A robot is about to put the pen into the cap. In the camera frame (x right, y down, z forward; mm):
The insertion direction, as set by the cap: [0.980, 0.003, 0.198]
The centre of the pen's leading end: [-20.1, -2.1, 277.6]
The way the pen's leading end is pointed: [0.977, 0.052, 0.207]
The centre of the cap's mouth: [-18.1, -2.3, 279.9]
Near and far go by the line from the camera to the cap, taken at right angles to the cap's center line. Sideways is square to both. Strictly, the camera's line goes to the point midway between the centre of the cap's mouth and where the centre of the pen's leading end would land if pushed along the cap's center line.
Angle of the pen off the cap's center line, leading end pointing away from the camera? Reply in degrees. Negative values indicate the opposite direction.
1
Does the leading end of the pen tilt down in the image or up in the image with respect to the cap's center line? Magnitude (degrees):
3° down
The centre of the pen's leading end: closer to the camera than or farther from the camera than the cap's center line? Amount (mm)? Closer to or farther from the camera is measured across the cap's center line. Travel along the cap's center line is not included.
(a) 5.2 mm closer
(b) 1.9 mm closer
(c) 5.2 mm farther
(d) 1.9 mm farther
b
